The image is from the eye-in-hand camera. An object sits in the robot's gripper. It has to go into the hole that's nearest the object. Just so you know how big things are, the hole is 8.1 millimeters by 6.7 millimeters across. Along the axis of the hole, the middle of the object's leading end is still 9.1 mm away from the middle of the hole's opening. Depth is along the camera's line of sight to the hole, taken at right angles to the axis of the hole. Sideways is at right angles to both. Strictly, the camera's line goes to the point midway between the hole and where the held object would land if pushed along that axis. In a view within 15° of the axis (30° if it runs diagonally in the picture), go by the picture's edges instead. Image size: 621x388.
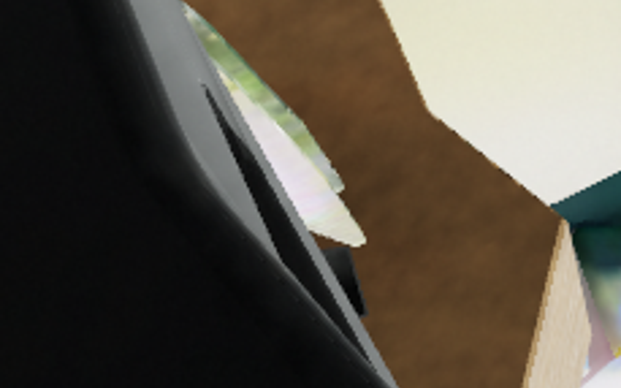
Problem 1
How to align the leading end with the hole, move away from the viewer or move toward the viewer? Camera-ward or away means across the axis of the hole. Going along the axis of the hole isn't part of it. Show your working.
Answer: Leading end at (348, 213), hole at (323, 291)
Gap along the axis ≈ 9.1 mm
Pushed straight in, it lands at (365, 250)
Its miss has a component of 18.0 px away from the viewer
Scale that way ≈ 9.39 px/mm
Offset = 18.0 / 9.39 = 1.9 mm
Answer: toward

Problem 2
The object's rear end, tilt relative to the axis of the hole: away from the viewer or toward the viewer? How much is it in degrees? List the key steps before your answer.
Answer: Leading end at (348, 213)
20 mm back along its center line: (303, 183)
If it were straight, that would be at (305, 120)
The difference has a component of 51.1 px toward the viewer
At about 10.42 px/mm, that's 51.1 / 10.42 = 4.9 mm
Its rear end leans asin(4.9 / 20) = 14° that way, so its leading end points away from the viewer
Answer: 14 degrees toward

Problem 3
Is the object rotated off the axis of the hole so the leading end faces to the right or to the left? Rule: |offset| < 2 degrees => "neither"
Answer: right

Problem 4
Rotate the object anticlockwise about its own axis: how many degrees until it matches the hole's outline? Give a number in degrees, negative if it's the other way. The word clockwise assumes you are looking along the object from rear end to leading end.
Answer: -4

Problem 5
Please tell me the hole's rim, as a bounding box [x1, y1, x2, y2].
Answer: [282, 250, 365, 332]

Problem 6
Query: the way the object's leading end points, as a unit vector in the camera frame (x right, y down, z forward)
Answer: [0.30, 0.23, 0.93]

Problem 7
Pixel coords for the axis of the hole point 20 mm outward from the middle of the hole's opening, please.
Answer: (279, 209)

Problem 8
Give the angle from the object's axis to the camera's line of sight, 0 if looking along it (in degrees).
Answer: 13

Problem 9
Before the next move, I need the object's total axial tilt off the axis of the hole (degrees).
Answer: 16
